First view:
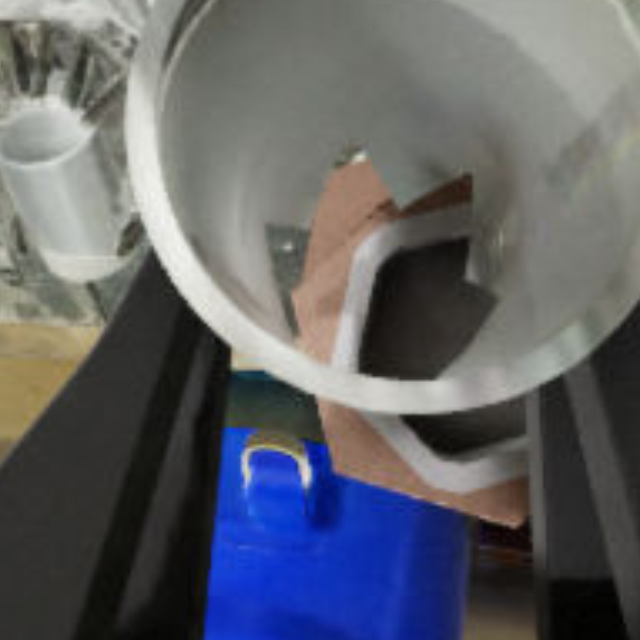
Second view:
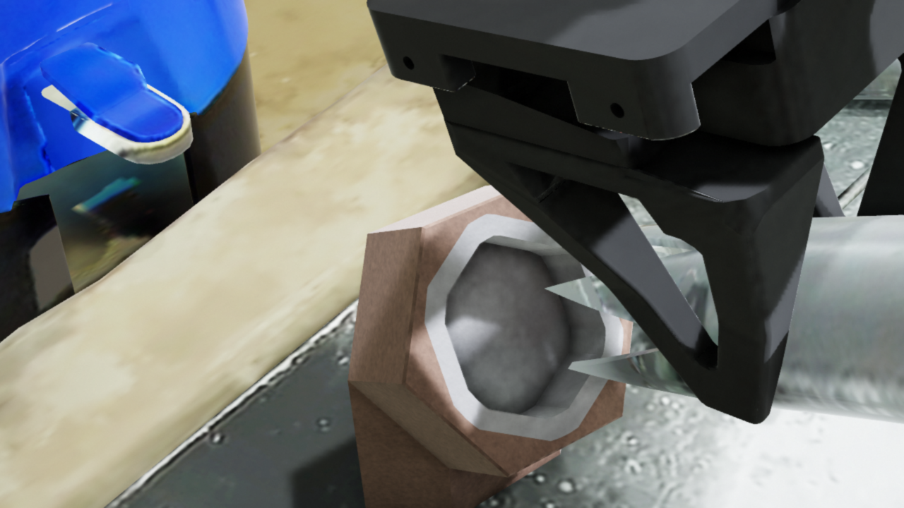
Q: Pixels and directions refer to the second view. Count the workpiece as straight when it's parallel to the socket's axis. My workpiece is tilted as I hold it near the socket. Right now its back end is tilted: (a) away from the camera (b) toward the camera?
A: a

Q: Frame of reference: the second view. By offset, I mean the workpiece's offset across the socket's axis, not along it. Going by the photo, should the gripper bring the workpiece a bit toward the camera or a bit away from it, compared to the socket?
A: A bit toward the camera, 18.4 mm.

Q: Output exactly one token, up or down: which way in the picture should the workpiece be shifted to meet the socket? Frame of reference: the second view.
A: down

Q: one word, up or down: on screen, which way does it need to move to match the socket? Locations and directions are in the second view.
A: down

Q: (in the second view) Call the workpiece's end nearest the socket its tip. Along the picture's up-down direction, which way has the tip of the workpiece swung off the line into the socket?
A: Upward
